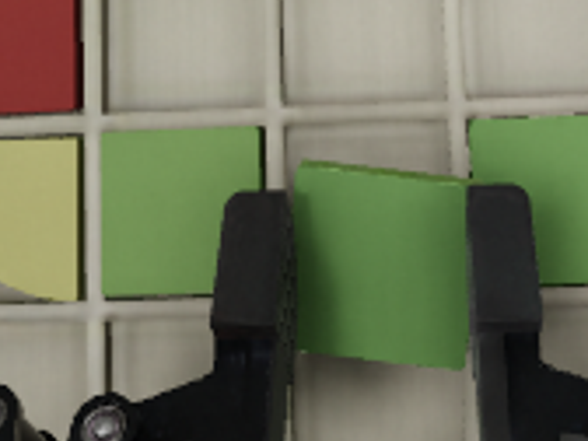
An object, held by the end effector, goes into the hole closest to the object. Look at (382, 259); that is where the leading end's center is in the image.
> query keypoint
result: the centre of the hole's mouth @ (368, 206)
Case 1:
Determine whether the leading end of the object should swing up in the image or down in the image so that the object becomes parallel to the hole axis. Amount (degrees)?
Hard to tell from this view: somewhere between 19 deg up and 15 deg down. I'd look again from closer, or from another side.
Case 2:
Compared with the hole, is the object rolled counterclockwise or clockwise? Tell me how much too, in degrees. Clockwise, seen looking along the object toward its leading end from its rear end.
clockwise, 9 deg
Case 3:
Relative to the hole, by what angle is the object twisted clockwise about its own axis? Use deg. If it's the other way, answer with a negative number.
9
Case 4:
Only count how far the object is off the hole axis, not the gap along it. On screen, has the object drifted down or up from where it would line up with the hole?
Down
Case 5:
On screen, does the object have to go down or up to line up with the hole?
Up
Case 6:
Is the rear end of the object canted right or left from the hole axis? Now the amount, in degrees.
Unclear from this view: somewhere between 9 deg left and 26 deg right. A closer look or another angle would help.
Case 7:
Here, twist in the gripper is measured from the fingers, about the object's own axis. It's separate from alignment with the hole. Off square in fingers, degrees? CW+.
+9°
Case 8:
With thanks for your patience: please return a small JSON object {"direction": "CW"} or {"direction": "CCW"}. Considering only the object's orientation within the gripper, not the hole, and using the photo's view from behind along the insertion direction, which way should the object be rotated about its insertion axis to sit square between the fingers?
{"direction": "CCW"}
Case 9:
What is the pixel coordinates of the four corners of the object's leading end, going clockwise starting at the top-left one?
(299, 158), (486, 180), (463, 359), (280, 337)
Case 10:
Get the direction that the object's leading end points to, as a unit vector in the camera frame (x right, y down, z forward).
[0.03, -0.09, 1.00]
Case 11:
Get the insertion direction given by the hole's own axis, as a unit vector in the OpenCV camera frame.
[0.05, 0.11, 0.99]
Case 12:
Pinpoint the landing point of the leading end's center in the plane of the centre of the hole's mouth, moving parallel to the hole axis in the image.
(388, 241)
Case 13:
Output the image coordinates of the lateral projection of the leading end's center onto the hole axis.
(359, 220)
